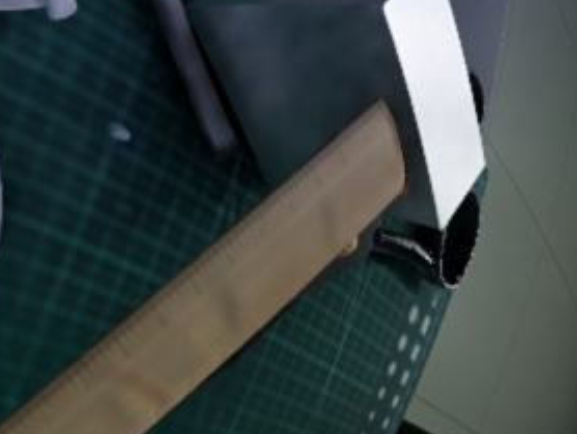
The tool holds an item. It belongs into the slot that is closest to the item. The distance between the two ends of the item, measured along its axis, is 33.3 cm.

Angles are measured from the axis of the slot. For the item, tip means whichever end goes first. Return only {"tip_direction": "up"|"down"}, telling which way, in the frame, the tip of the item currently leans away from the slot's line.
{"tip_direction": "down"}
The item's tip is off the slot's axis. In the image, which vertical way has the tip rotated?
Down
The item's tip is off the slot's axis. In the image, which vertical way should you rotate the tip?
Up
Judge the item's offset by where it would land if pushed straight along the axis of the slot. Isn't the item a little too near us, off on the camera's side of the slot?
Yes
